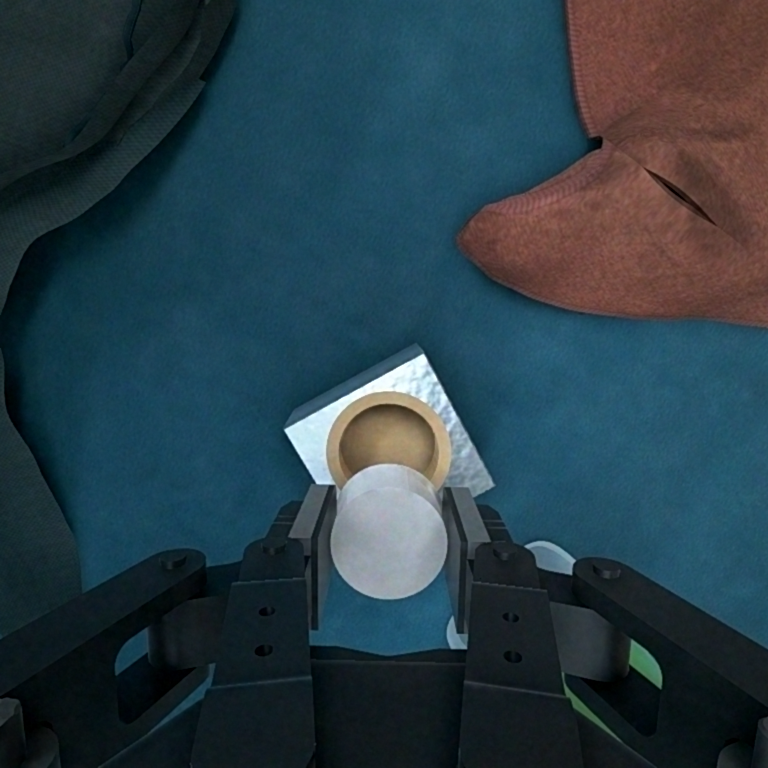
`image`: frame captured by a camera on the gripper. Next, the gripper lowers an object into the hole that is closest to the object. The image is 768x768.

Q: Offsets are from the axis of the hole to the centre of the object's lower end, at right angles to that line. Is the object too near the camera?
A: No
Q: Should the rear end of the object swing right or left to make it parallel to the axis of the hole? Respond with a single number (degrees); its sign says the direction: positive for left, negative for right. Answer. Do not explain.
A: -3
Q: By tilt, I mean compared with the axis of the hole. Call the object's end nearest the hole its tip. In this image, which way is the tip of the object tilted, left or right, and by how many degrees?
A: Right, 3 degrees
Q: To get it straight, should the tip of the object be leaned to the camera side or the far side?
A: Lean it 4° to the camera side.
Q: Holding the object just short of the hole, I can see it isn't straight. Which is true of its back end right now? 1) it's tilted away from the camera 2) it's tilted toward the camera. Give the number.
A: 2
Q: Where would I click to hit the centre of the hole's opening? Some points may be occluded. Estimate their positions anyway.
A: (388, 453)
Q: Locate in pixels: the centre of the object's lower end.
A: (389, 518)
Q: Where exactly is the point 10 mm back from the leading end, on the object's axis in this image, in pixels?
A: (389, 531)
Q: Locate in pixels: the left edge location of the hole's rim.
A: (337, 458)
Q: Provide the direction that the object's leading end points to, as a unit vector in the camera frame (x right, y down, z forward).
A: [0.02, -0.11, 0.99]
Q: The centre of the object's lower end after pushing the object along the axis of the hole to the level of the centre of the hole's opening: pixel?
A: (387, 489)
